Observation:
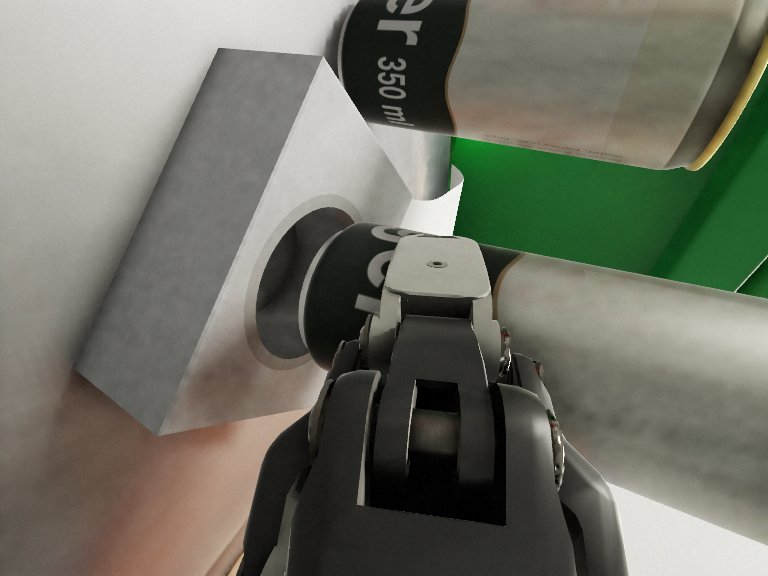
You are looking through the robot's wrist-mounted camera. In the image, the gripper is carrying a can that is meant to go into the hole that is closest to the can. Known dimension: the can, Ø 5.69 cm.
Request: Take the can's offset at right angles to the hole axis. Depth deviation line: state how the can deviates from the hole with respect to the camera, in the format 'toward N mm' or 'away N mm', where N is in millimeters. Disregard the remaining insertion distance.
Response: away 3.0 mm

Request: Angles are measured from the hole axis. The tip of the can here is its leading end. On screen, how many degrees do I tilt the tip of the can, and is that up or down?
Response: 5.3°, up

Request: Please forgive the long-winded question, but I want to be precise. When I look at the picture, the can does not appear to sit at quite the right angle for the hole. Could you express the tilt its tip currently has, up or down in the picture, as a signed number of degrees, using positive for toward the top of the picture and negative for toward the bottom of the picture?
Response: -5.3°

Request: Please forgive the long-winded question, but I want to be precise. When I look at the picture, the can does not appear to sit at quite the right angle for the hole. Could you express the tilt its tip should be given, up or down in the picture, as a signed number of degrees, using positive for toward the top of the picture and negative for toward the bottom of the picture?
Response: +5.3°
